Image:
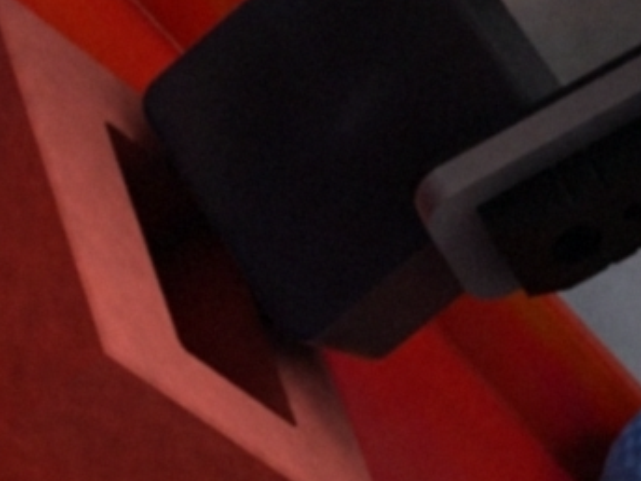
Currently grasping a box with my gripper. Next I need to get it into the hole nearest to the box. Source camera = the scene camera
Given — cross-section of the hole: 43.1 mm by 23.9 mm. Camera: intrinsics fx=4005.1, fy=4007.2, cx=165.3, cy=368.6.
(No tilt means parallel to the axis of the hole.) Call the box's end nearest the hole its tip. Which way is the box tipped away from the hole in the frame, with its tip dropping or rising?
dropping
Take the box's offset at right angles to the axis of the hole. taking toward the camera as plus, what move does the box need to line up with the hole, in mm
+15.8 mm
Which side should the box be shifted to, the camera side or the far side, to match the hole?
The camera side, 15.8 mm.
